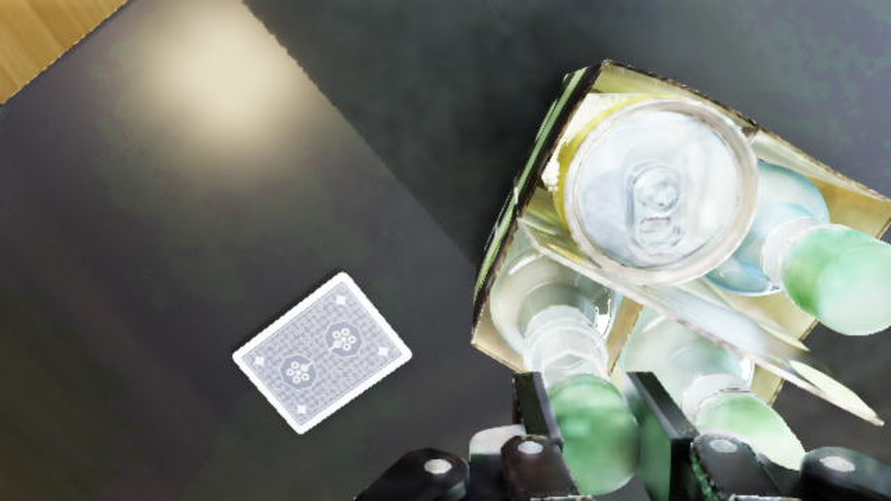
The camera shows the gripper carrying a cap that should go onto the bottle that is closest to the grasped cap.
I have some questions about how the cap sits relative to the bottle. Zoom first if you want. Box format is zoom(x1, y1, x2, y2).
zoom(490, 320, 660, 490)
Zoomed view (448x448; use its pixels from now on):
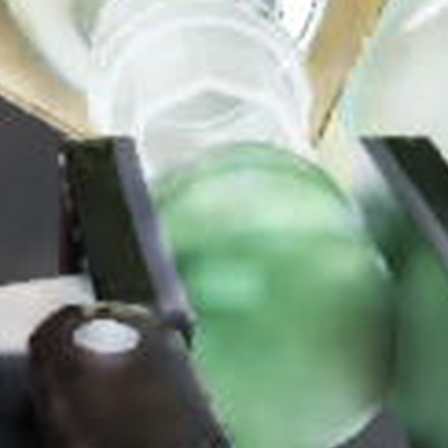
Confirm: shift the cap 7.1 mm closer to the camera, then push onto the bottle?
No. Swing the cap's back end 4 degrees left, pivoting on its leading end. Then make that move, and guide it straight on.
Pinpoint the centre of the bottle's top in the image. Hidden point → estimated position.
(214, 166)
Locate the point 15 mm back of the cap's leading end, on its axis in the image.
(266, 328)
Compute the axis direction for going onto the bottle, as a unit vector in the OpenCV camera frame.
[0.09, -0.24, 0.97]
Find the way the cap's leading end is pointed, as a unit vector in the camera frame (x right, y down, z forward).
[0.03, -0.23, 0.97]
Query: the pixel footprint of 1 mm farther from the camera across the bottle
8.7
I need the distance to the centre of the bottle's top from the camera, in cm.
18.1 cm
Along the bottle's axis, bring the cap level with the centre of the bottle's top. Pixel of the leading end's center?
(231, 226)
